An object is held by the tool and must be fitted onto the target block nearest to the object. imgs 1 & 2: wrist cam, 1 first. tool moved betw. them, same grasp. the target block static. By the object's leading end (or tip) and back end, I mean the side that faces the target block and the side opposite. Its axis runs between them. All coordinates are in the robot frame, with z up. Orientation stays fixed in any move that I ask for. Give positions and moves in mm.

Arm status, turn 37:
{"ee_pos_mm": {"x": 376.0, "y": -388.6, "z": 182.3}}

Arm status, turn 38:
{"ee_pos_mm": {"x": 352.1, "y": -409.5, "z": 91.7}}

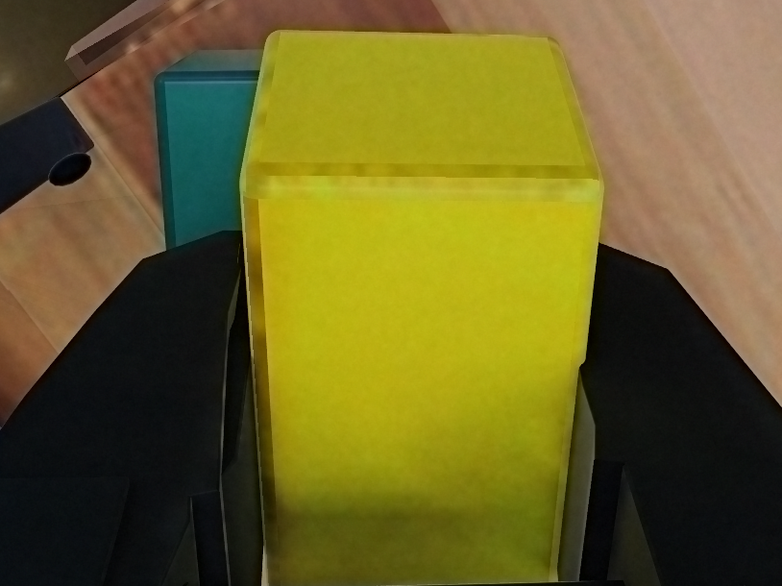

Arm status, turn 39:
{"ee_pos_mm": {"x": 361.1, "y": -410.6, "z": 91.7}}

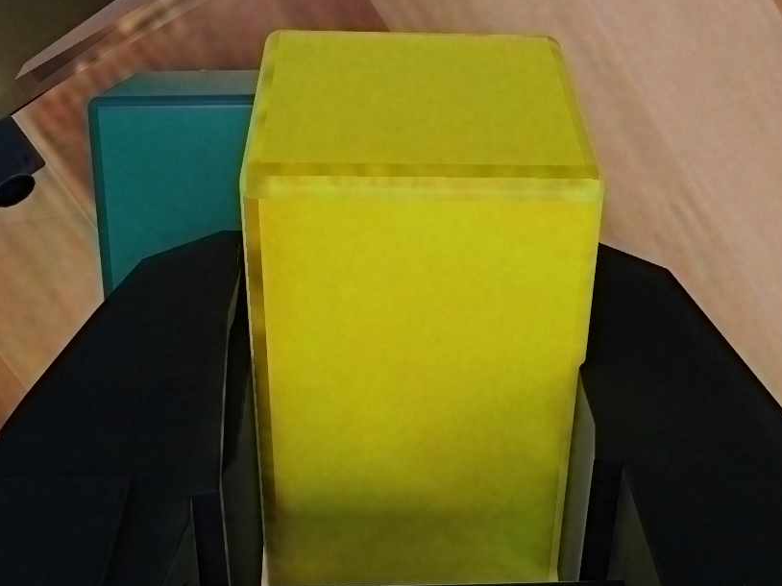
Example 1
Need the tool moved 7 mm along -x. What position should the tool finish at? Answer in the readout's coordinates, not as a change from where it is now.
{"x": 354.1, "y": -410.6, "z": 91.7}

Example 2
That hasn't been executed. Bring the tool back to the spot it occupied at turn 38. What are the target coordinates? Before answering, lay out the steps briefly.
Now at {"x": 361.1, "y": -410.6, "z": 91.7}
Move by {"x": -9.0, "y": 1.1, "z": 0.0}
x: 361.1 - 9.0 = 352.1
y: -410.6 + 1.1 = -409.5
z: 91.7 + 0.0 = 91.7
=> {"x": 352.1, "y": -409.5, "z": 91.7}
